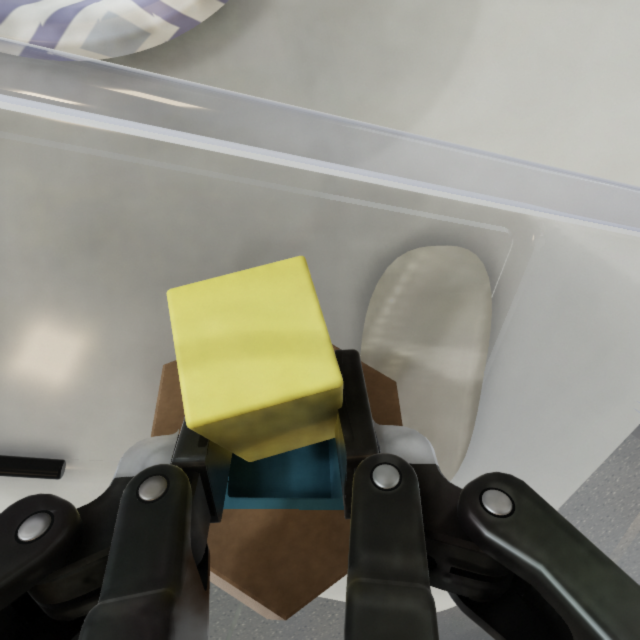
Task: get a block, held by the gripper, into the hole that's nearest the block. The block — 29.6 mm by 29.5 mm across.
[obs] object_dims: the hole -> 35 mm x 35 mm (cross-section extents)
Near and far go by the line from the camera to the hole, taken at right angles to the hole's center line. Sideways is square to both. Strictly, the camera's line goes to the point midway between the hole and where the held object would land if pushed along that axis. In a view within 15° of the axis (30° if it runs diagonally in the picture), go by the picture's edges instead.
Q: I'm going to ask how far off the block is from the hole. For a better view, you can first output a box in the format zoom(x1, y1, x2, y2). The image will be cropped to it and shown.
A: zoom(160, 250, 480, 570)
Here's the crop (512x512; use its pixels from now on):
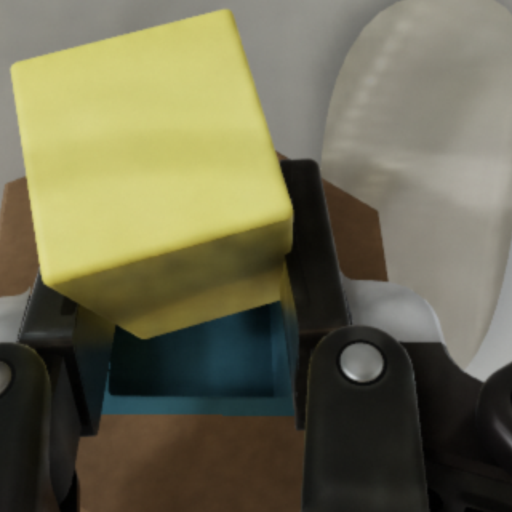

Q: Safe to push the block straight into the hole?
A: No. Swing the block's rear end 10° right and 16° away from the camera, pivoting on its leading end. Turn it 14° clockwise, as seen from its rear end. Shift the block 6.0 mm right and 7.6 mm toward the camera. Then guide it straight in.

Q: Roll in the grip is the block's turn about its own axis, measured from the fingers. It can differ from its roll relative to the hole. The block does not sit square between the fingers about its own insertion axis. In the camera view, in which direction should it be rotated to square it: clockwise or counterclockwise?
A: Clockwise
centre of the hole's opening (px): (202, 304)
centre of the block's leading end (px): (198, 245)
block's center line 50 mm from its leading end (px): (157, 161)
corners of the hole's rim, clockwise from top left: (120, 218), (281, 229), (292, 397), (107, 395)
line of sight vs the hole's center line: 21°
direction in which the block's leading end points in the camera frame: [0.04, 0.40, 0.92]
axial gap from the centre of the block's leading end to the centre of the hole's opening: 7.3 mm
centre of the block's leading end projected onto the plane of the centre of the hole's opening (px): (192, 259)
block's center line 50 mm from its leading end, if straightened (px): (259, 109)
